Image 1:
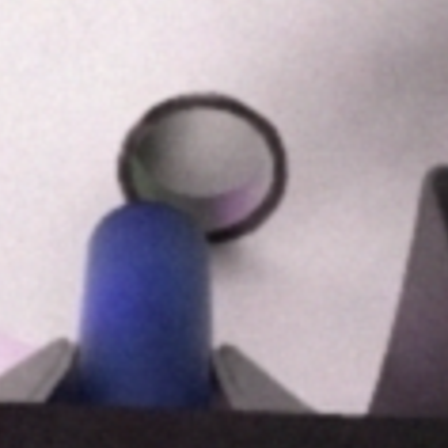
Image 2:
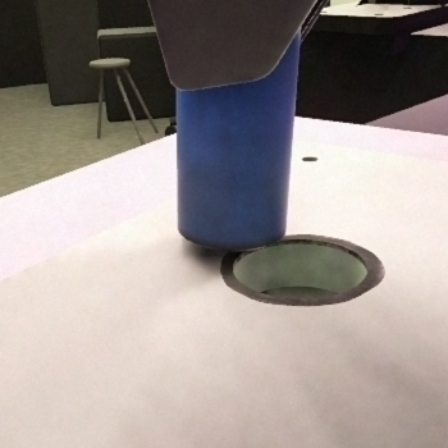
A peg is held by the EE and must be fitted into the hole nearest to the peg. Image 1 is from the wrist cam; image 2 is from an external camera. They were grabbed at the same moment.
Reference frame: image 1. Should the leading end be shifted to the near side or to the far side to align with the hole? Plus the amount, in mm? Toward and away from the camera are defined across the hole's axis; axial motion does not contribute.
Near side, 10.7 mm
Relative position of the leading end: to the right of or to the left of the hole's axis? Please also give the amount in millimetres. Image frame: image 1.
Left, 7.2 mm
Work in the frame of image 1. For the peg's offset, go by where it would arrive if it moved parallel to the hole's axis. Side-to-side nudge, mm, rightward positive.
7.2 mm
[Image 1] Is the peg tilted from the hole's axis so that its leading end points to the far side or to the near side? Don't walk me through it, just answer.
Far side
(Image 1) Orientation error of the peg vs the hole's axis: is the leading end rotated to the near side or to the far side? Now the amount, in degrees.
Far side, 4 degrees
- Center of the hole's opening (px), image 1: (202, 172)
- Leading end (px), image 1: (148, 255)
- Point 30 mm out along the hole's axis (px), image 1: (212, 344)
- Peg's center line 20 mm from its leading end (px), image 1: (144, 363)
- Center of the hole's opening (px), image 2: (299, 266)
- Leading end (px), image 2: (231, 230)
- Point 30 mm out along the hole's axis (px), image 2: (302, 32)
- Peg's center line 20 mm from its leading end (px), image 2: (236, 92)
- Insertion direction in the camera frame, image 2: [0.03, 0.89, 0.45]
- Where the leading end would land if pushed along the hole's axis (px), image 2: (232, 241)
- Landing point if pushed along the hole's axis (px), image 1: (148, 246)
